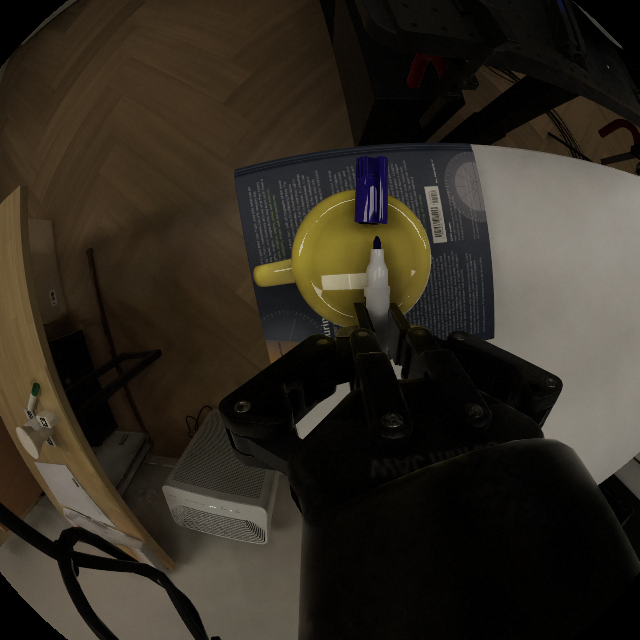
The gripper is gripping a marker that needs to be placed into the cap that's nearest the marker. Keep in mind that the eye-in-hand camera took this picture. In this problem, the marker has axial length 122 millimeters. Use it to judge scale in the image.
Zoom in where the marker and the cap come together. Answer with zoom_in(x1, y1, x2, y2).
zoom_in(320, 210, 420, 310)
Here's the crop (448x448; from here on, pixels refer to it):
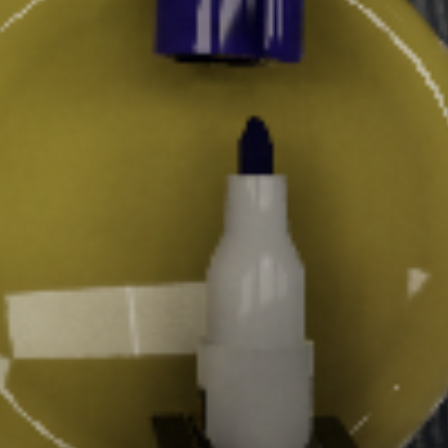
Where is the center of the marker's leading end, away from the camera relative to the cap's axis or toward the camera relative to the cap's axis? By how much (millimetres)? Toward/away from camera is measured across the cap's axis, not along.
Hard to tell from this view: somewhere between 19.0 mm toward and 8.0 mm away. A closer look or another angle would help.
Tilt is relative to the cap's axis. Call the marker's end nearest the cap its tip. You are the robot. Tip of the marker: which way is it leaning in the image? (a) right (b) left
b
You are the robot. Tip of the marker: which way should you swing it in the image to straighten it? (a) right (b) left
a
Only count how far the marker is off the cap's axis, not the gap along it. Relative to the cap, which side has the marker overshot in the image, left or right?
Right
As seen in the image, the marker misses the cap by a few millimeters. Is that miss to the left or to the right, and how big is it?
To the right, 5.2 mm
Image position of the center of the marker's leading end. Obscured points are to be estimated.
[255, 116]
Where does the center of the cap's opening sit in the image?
[216, 60]
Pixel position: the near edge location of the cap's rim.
[215, 55]
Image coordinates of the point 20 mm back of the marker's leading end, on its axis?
[256, 274]
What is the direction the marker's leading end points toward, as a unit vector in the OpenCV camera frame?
[-0.02, -0.97, -0.25]
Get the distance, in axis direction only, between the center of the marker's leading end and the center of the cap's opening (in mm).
6.7
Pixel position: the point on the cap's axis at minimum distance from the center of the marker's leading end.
[214, 113]
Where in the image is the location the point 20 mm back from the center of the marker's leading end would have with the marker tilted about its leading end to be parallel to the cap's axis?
[247, 273]
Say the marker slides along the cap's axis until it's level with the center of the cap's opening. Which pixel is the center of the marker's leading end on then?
[257, 63]
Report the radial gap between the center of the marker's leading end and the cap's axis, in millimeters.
5.3
